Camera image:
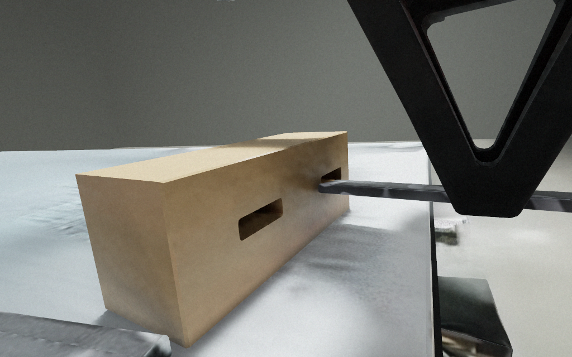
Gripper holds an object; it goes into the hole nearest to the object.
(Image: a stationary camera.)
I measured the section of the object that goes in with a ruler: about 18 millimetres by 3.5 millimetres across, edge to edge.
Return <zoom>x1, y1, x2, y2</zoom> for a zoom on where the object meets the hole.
<zoom>260, 110, 440, 290</zoom>
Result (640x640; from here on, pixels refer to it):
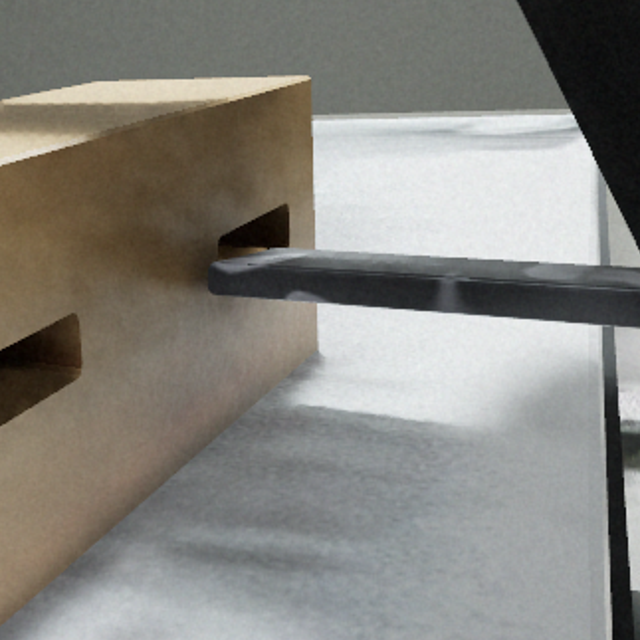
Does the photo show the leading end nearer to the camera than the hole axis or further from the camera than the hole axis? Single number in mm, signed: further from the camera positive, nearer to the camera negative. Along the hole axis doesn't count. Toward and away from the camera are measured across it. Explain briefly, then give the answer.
Leading end at (242, 269), hole at (256, 243)
Gap along the axis ≈ 0.8 mm
Pushed straight in, it lands at (235, 269)
Its miss has a component of 19.4 px nearer to the camera
Scale that way ≈ 3.6 px/mm
Offset = 19.4 / 3.6 = 5.4 mm
Answer: -5.4
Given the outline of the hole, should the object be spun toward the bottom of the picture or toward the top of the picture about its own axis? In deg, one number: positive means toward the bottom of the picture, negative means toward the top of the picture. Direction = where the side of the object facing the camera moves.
8
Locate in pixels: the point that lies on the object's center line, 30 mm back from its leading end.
(538, 289)
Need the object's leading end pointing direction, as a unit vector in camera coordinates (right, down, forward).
[-0.86, -0.05, 0.51]
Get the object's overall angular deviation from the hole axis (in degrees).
1°
